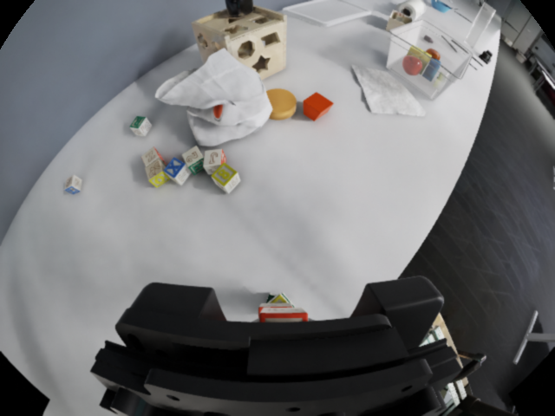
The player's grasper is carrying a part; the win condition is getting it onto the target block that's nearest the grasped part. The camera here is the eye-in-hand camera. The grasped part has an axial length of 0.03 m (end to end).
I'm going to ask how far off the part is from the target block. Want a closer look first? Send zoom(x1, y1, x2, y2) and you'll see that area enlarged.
zoom(220, 270, 320, 370)
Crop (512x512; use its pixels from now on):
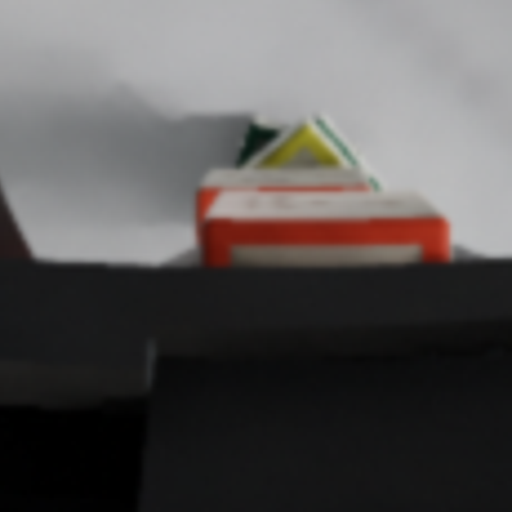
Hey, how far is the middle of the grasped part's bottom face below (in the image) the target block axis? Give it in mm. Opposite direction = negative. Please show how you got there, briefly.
Leading end at [320, 288], target block at [286, 271]
Gap along the axis ≈ 26.3 mm
Pushed straight on, it lands at [318, 255]
Its miss has a component of 15.8 px up in the image
Scale that way ≈ 5.6 px/mm
Offset = 15.8 / 5.6 = 2.8 mm
Final answer: -2.8
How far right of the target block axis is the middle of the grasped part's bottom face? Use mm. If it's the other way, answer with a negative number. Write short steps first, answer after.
Leading end at [320, 288], target block at [286, 271]
Gap along the axis ≈ 26.3 mm
Pushed straight on, it lands at [318, 255]
Its miss has a component of 31.4 px right
Scale that way ≈ 5.97 px/mm
Offset = 31.4 / 5.97 = 5.3 mm
Final answer: 5.3
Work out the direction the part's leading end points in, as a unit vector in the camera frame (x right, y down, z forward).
[0.00, 0.32, 0.95]
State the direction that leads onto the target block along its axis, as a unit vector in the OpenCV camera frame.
[0.01, 0.32, 0.95]
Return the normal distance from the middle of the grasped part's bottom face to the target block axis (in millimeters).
6.0
